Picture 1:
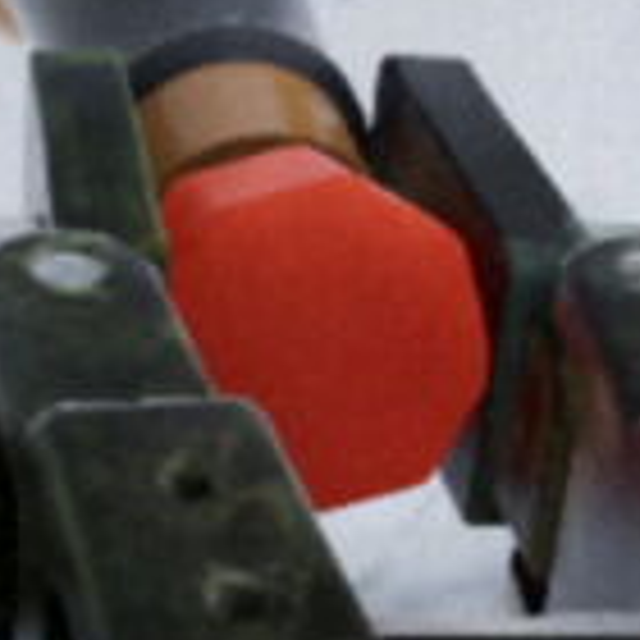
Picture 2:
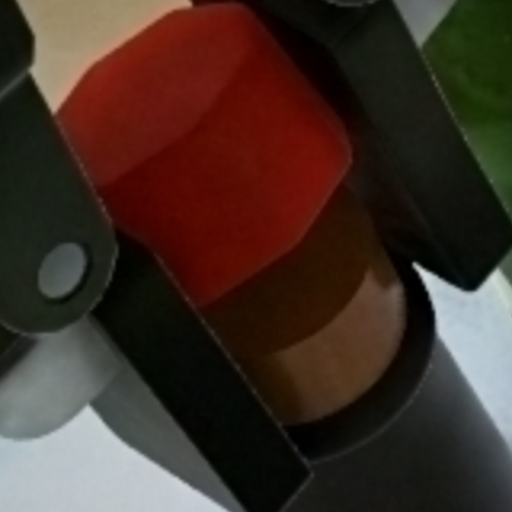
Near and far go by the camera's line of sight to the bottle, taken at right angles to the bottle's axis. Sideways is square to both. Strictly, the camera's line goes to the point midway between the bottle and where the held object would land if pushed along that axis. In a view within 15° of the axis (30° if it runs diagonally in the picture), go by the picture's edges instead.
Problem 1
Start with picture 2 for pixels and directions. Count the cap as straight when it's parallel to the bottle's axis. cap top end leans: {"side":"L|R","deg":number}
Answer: {"side":"L","deg":10}
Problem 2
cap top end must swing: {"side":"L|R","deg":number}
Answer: {"side":"R","deg":10}
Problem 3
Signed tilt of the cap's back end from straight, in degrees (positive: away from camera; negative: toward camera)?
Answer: +22°
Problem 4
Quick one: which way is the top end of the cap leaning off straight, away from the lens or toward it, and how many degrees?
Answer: Away from the lens, 22°
